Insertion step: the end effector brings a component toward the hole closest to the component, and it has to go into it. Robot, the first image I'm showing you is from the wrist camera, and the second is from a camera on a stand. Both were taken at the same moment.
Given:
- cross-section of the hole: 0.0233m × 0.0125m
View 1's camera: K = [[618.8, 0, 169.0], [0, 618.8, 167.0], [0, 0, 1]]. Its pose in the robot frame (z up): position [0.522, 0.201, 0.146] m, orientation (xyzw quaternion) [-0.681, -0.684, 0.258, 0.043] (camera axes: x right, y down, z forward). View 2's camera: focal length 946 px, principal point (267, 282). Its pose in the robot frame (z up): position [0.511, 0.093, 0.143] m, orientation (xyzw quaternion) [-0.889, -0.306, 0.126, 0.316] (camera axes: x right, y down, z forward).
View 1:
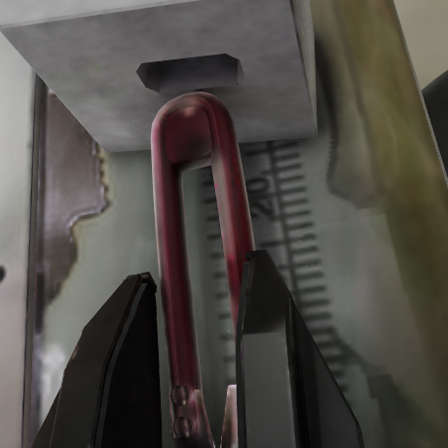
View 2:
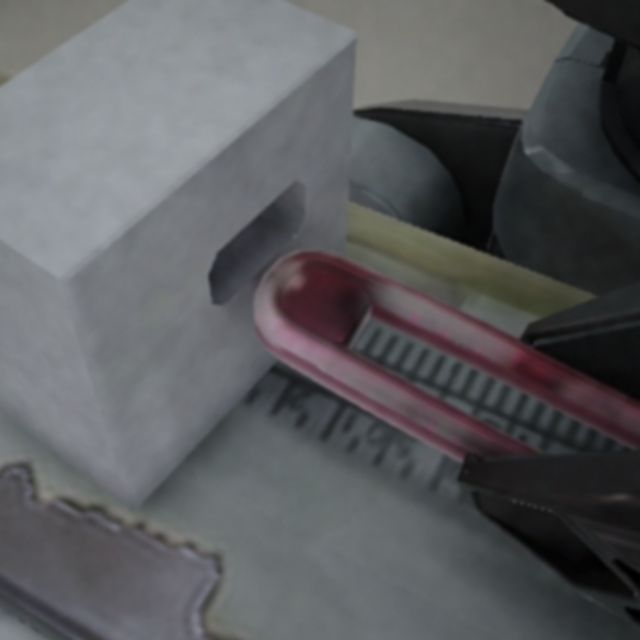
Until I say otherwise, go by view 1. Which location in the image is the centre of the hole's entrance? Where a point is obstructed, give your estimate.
(190, 74)
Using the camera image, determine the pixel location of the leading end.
(189, 97)
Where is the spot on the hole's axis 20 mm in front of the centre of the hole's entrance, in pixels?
(185, 155)
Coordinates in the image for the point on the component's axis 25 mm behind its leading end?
(199, 201)
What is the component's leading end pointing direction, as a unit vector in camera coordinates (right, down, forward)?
[-0.08, -0.93, 0.36]
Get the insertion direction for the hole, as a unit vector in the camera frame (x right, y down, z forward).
[0.07, -0.91, 0.41]
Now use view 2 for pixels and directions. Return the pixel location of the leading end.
(264, 282)
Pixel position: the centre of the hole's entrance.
(259, 243)
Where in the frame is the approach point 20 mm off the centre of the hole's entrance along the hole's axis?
(367, 304)
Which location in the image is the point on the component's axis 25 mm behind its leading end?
(407, 356)
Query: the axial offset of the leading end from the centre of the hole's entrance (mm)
2
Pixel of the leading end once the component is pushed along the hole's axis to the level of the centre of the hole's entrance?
(253, 275)
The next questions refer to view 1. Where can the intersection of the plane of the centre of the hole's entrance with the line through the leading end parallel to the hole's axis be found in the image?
(189, 89)
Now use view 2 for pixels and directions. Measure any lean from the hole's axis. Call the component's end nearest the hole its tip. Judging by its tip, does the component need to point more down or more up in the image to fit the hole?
up
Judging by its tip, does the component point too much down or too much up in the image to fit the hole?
down
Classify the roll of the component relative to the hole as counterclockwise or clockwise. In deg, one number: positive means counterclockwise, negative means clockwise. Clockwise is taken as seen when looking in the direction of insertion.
7
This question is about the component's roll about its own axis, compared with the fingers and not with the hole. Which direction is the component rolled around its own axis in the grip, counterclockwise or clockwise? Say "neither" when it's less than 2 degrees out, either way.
Counterclockwise
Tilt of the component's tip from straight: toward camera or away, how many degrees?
Toward, 9°
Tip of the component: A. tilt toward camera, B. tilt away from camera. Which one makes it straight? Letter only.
B
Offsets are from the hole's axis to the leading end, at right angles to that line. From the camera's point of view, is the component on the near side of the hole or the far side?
The far side.
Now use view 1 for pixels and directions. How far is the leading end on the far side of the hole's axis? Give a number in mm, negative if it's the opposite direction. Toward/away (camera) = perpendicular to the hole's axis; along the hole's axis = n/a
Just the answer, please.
6
